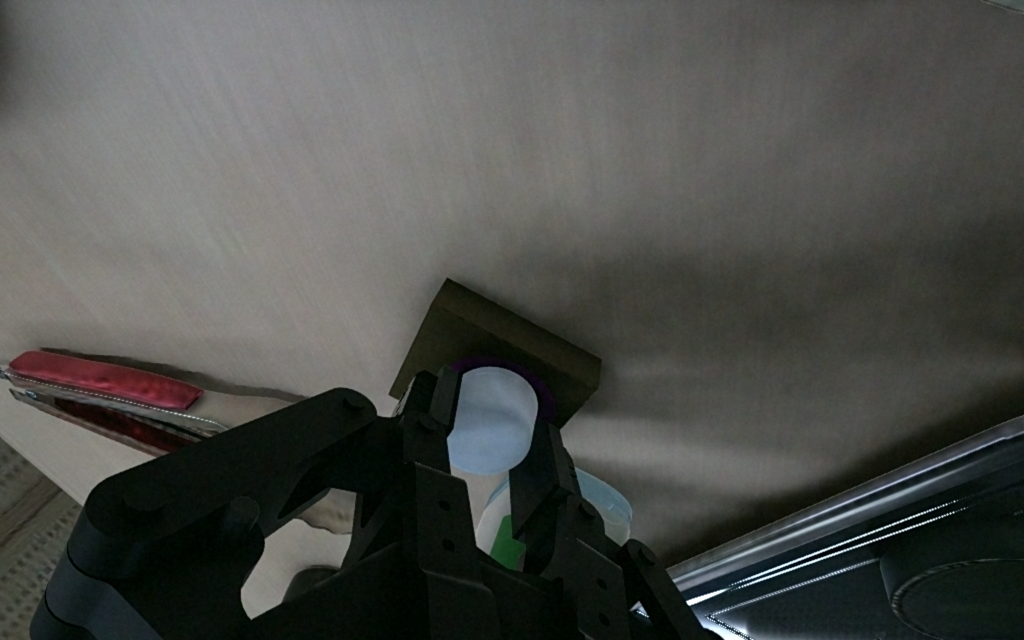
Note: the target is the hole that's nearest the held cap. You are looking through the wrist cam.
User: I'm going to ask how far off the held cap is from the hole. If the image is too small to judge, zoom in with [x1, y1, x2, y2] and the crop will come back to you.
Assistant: [440, 310, 600, 470]
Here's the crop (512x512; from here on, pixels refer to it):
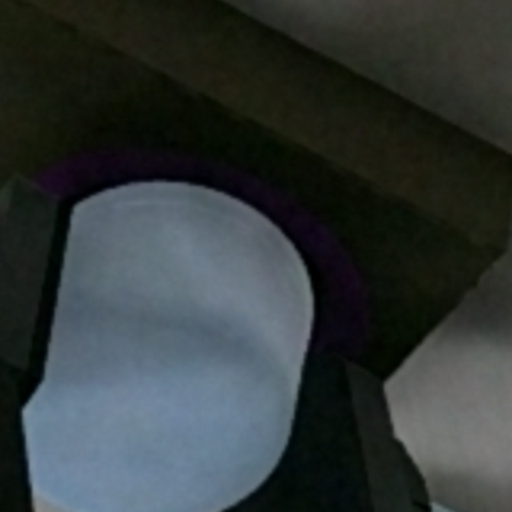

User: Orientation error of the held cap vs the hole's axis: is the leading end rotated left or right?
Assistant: Left

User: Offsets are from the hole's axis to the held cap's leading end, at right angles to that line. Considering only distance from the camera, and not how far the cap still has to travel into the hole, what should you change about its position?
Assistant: Move it farther from the camera

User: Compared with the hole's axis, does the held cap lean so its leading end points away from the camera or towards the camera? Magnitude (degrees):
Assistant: Away, 12 deg

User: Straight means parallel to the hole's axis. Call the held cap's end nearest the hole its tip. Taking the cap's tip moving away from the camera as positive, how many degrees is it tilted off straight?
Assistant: 12°
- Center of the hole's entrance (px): [179, 293]
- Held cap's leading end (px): [168, 301]
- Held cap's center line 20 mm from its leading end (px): [149, 423]
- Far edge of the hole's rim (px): [147, 385]
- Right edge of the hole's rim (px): [325, 343]
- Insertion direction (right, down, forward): [0.22, -0.59, 0.78]
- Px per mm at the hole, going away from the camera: 5.8
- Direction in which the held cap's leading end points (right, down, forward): [0.06, -0.46, 0.89]
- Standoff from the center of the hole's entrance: 5.3 mm
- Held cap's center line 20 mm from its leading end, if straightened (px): [119, 444]
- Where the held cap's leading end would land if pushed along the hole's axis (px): [179, 268]
